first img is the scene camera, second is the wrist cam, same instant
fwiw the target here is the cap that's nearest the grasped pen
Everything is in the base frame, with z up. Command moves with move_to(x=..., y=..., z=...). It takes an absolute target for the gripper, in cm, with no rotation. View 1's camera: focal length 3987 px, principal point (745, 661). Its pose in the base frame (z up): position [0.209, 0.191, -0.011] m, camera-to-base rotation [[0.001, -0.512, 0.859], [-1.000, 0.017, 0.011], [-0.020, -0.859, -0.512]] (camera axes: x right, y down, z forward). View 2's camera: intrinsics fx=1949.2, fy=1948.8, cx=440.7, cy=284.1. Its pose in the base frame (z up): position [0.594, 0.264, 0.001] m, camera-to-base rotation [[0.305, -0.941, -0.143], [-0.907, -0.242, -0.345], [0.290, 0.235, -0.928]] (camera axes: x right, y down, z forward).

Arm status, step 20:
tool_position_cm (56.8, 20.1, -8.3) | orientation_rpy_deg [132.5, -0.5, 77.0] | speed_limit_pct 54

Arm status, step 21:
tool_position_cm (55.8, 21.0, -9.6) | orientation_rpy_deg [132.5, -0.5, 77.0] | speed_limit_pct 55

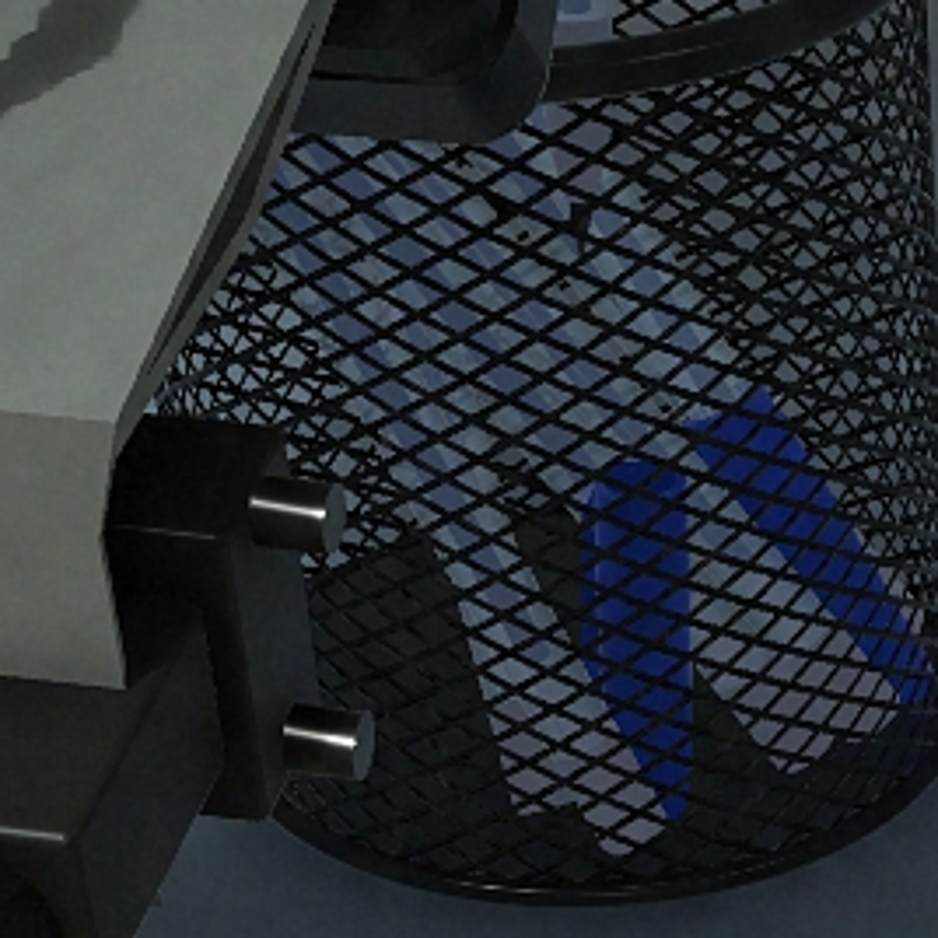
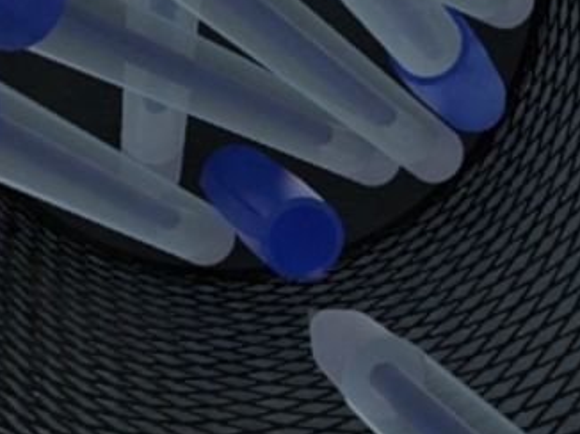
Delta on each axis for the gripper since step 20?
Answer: (-1.0, 0.9, -1.3)
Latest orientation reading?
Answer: [132.5, -0.5, 77.0]
